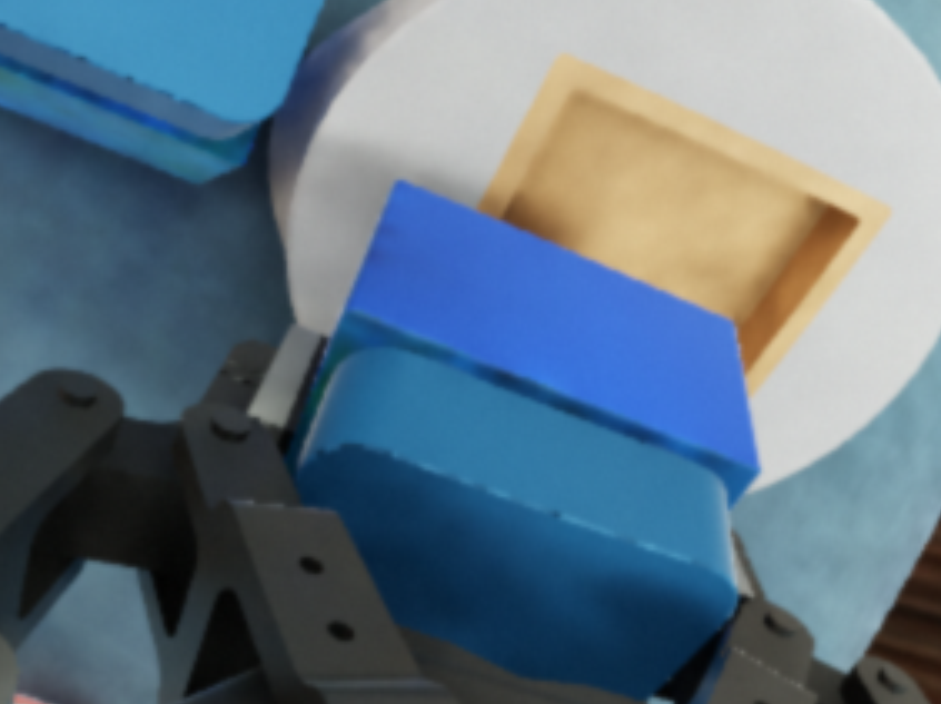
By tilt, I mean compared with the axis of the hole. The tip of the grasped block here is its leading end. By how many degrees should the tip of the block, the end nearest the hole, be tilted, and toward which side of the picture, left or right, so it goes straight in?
5.5° to the left

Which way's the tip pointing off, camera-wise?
Away from the camera.

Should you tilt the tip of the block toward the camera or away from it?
toward

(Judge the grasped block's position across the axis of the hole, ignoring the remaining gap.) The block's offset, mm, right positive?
-29.3 mm

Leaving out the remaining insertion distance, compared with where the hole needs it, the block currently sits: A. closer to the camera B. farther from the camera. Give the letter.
B

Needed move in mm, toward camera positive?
2.6 mm

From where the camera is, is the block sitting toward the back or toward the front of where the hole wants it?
back
